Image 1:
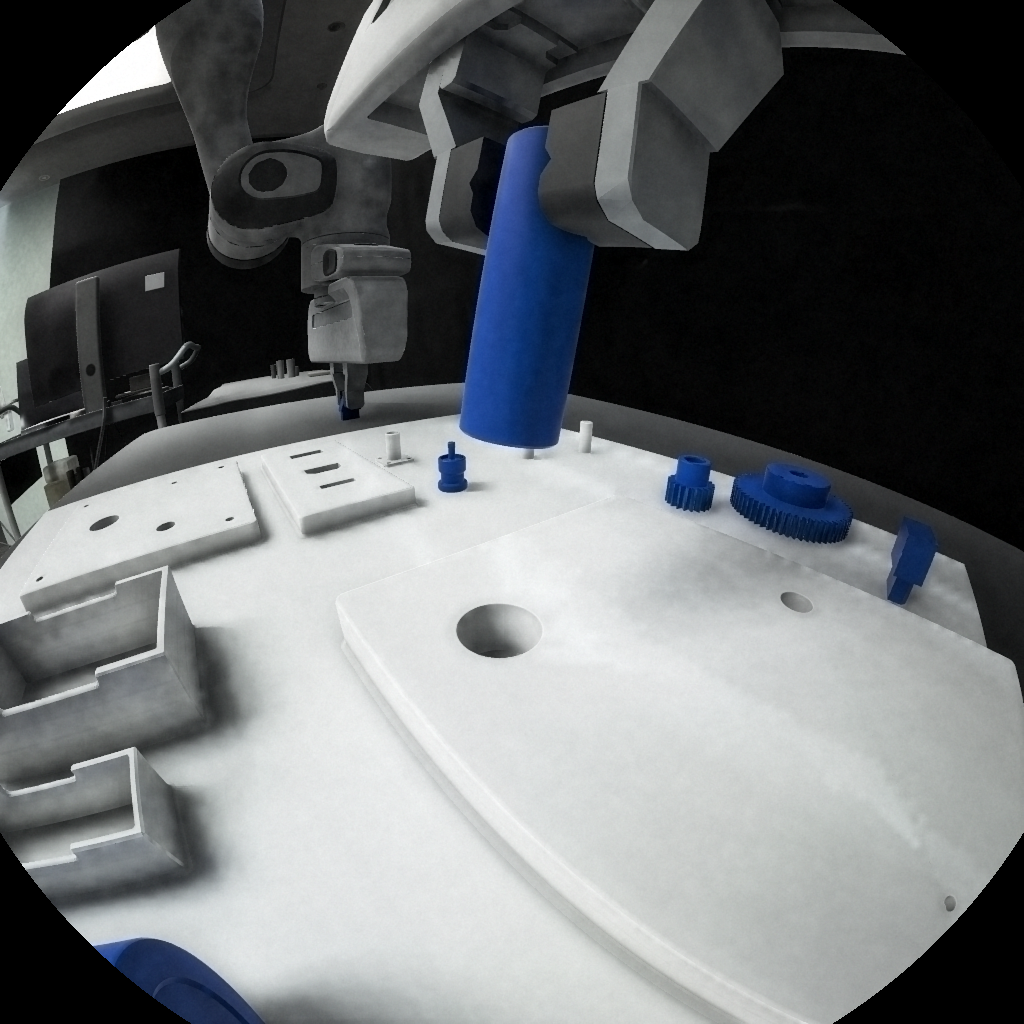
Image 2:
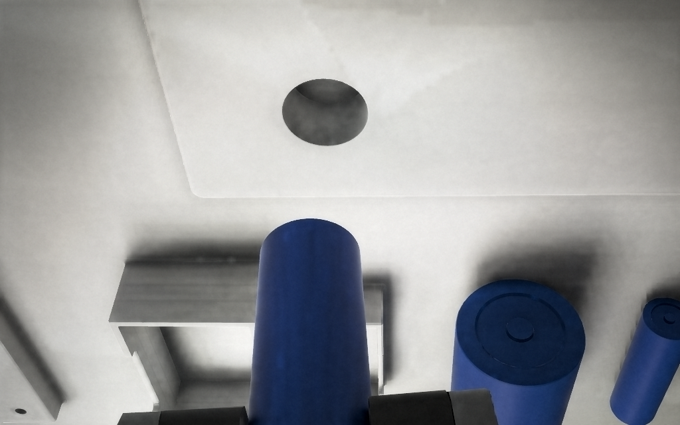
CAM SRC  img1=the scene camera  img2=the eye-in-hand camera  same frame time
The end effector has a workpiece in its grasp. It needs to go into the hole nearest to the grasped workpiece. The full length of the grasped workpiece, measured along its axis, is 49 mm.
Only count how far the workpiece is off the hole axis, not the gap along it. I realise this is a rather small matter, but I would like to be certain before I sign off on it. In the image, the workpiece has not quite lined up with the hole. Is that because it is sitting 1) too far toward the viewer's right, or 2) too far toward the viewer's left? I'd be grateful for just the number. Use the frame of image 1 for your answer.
1
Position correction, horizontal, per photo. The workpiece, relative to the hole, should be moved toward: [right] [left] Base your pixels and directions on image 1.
Left
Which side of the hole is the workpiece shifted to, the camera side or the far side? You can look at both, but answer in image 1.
The far side, 2 mm.
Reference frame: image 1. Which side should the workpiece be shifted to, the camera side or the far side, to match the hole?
The camera side, 2 mm.
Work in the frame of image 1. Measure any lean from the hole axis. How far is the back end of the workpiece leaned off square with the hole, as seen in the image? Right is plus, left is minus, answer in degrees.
8°
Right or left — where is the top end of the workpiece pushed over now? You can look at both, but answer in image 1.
It is pushed over to the right.
